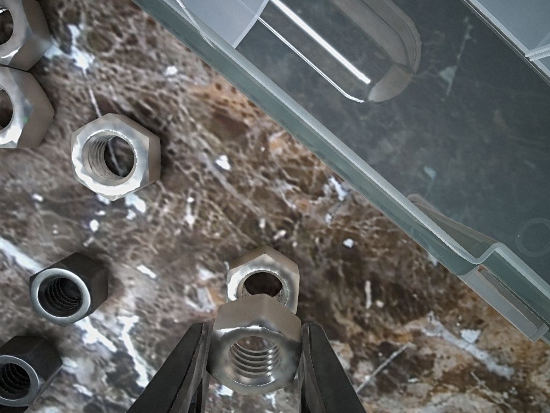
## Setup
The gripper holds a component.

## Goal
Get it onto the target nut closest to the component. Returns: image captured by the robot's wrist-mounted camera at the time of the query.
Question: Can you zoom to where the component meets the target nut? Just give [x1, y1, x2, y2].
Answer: [160, 190, 370, 400]
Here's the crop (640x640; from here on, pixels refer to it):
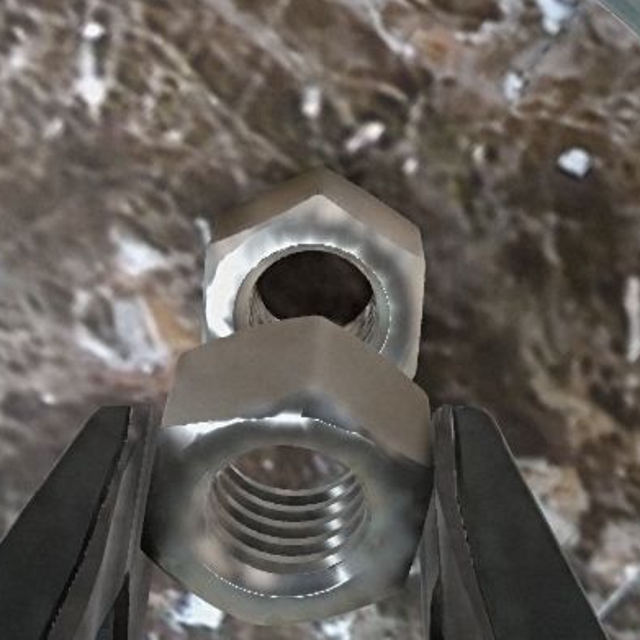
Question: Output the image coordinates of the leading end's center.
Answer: [292, 423]
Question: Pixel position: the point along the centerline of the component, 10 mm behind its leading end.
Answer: [286, 502]
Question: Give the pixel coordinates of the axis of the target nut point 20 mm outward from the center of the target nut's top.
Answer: [302, 415]
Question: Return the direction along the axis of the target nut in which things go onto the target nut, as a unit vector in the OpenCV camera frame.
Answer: [0.01, -0.19, 0.98]
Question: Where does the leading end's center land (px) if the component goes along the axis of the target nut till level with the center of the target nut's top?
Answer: [300, 356]
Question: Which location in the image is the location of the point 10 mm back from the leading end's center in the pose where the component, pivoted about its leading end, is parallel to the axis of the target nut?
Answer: [285, 485]
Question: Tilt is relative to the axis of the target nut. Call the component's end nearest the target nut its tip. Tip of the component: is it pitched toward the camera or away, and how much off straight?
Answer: Toward, 10°
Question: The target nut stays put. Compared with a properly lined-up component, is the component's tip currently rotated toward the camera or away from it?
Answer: The tip is rotated 10° toward the camera.
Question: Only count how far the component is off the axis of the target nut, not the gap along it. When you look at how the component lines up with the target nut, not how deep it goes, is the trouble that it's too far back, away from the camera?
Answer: Yes
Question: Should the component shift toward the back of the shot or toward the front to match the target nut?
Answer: Toward the front
